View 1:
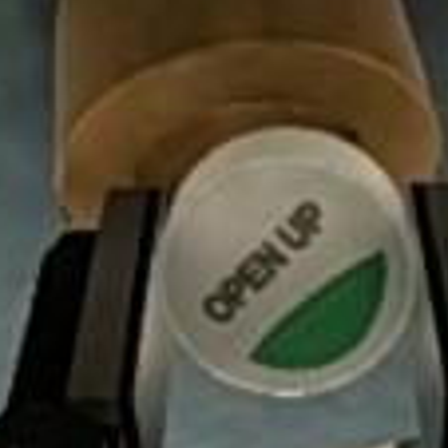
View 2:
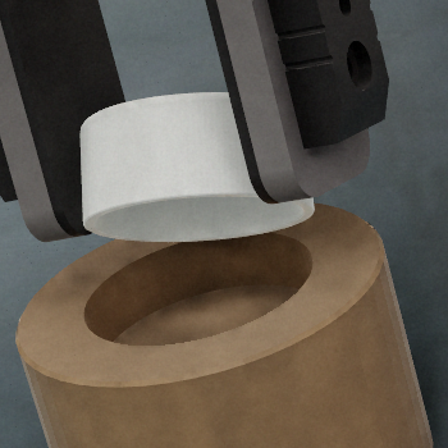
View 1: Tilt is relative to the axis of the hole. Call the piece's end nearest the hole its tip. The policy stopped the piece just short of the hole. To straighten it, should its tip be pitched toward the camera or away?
Its tip should be pitched toward the camera.

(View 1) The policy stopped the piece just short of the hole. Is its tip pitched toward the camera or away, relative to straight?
Its tip is pitched away from the camera.

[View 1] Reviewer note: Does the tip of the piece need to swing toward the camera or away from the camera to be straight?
The tip needs to swing 37° toward the camera.

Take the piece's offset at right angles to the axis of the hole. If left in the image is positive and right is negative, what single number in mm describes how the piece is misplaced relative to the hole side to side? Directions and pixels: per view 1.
-3 mm

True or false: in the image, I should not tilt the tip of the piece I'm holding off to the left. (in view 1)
False
